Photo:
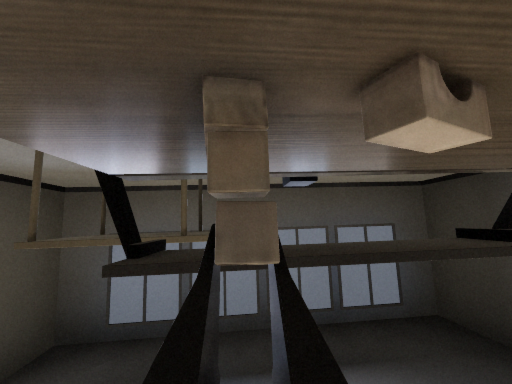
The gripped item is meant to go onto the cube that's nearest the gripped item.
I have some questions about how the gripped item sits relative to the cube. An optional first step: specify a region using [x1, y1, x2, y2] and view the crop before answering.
[180, 170, 310, 300]
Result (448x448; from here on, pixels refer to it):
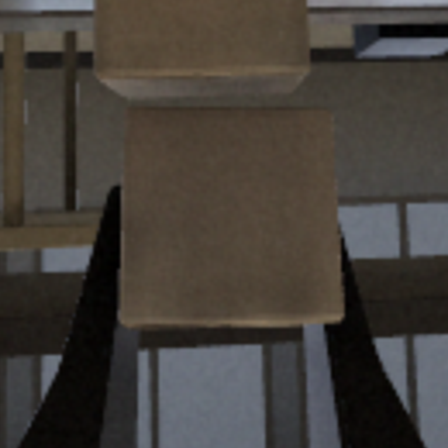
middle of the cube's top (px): [206, 88]
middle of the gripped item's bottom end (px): [221, 131]
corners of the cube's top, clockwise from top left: [92, 79], [314, 73], [293, 96], [120, 100]
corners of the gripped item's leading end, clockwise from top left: [123, 104], [333, 107], [297, 153], [128, 151]
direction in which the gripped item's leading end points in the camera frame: [-0.02, -0.95, 0.31]
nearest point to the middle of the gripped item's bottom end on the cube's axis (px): [207, 130]
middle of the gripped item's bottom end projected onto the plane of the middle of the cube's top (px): [220, 91]
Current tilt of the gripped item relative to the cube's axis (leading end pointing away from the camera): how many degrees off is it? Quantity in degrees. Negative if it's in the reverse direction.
11
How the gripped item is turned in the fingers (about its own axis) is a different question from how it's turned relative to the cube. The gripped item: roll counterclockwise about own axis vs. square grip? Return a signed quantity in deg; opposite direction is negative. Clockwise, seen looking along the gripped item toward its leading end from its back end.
-6
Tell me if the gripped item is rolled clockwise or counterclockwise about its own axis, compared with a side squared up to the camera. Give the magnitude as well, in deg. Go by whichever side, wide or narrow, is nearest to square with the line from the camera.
5° clockwise
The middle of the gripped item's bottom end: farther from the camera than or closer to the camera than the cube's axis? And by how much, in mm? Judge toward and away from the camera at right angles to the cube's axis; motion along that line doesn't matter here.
Hard to tell from this view: probably between 4 mm closer and 15 mm farther. I'd look again from closer, or from another side.
